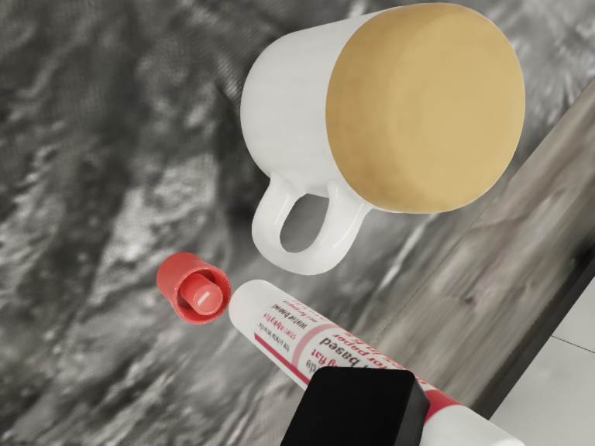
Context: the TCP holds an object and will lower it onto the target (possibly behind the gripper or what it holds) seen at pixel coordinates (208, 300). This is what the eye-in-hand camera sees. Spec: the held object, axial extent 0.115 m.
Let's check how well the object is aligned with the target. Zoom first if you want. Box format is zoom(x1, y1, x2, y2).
zoom(150, 250, 320, 420)
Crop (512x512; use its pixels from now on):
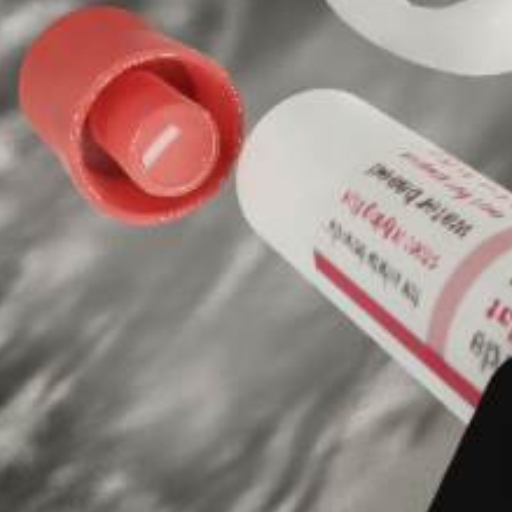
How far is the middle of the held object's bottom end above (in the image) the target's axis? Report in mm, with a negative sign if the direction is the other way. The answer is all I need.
-3.5
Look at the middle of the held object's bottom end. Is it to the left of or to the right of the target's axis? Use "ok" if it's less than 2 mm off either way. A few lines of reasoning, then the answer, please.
Leading end at x=311, y=167, target at x=175, y=151
Gap along the axis ≈ 2.1 mm
Pushed straight on, it lands at x=303, y=161
Its miss has a component of 128.3 px to the right
Scale that way ≈ 9.42 px/mm
Offset = 128.3 / 9.42 = 13.6 mm
Final answer: Right
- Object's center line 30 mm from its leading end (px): x=457, y=277
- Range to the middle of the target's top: 16.1 cm
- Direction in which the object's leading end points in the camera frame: [-0.49, -0.18, 0.85]
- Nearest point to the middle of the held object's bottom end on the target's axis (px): x=183, y=157
